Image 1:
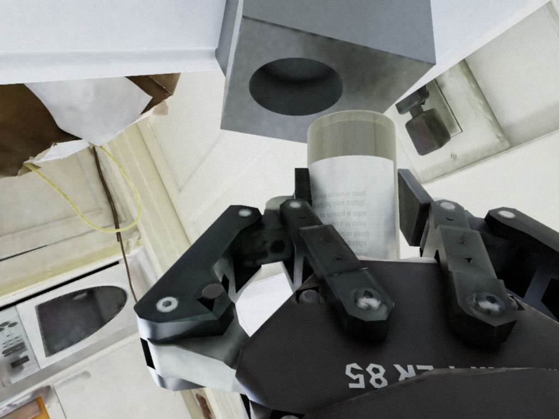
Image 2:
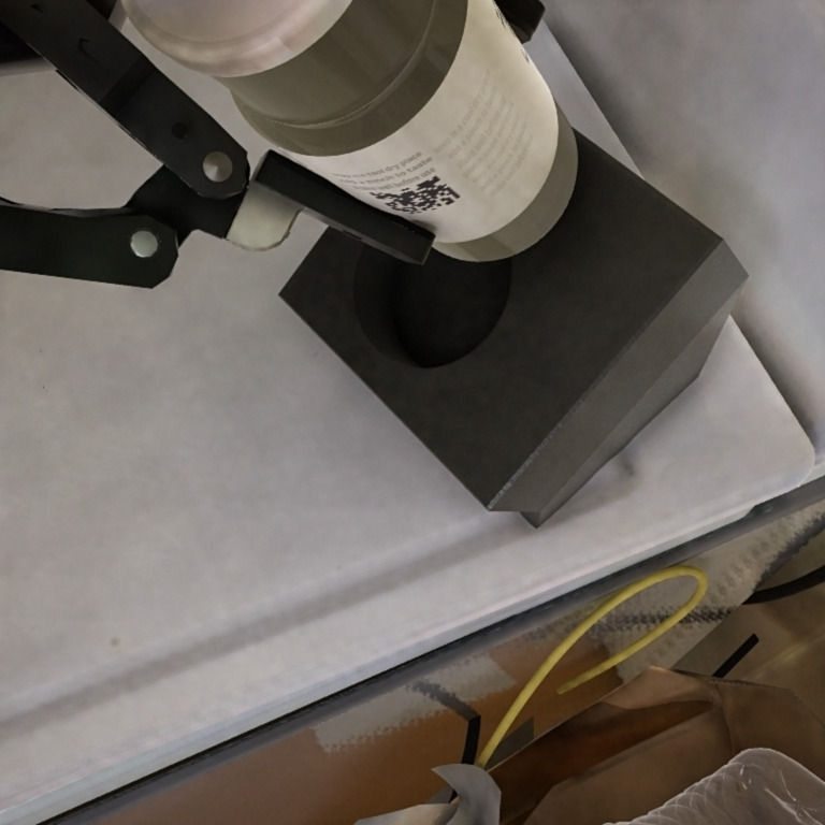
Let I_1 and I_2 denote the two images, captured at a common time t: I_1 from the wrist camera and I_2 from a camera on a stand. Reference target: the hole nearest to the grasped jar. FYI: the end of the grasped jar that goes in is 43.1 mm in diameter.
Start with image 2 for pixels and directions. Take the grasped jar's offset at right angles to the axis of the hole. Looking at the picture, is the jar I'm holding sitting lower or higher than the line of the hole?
higher
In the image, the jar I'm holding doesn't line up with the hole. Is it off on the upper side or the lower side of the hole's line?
upper
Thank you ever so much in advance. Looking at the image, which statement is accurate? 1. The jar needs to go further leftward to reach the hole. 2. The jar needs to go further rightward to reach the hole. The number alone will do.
1
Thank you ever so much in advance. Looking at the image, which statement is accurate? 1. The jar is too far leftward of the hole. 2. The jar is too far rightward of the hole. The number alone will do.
2
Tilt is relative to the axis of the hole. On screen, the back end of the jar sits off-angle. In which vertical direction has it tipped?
Down
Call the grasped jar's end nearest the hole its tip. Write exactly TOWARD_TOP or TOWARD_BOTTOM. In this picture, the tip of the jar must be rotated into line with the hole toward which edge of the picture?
TOWARD_BOTTOM
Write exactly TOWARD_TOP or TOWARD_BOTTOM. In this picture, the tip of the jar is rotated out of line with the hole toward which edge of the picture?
TOWARD_TOP
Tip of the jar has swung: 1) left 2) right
1
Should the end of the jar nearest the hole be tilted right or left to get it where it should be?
right
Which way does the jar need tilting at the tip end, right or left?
Right
